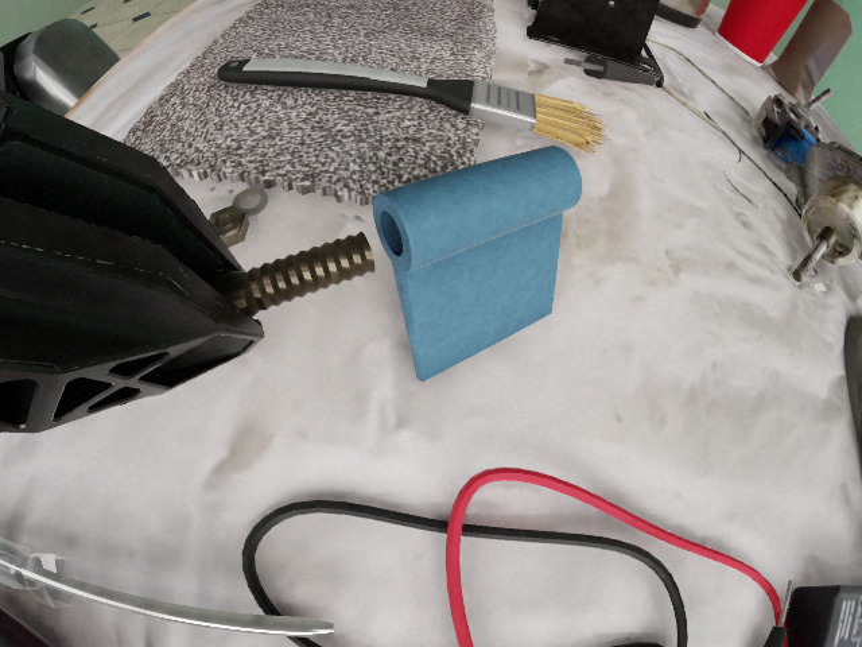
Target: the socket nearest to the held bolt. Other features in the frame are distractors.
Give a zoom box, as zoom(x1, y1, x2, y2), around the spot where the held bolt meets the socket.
zoom(200, 40, 480, 320)
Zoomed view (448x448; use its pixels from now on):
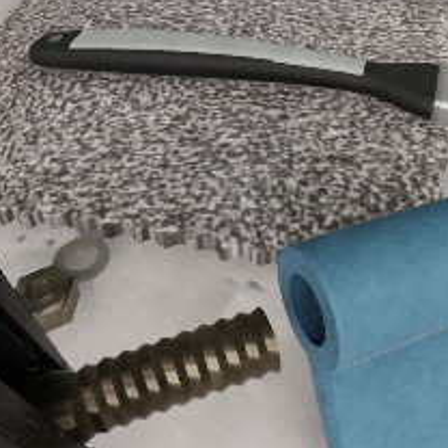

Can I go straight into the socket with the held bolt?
No. Tilt the held bolt's back end 4° toward the bottom of the picture and 3° nearer to the camera, pivoting on its leading end. Shift the held bolt 1.7 mm toward the top of the picture and 4.5 mm further from the camera. Then push it straight in.
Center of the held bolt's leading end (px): (267, 340)
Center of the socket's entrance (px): (306, 310)
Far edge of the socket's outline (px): (295, 315)
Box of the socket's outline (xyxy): [289, 273, 325, 346]
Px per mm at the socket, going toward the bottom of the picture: 7.8

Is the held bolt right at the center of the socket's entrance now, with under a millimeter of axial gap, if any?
No
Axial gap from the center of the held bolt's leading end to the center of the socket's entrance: 7.4 mm
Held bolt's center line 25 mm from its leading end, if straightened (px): (69, 423)
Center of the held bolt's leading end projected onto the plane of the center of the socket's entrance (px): (323, 319)
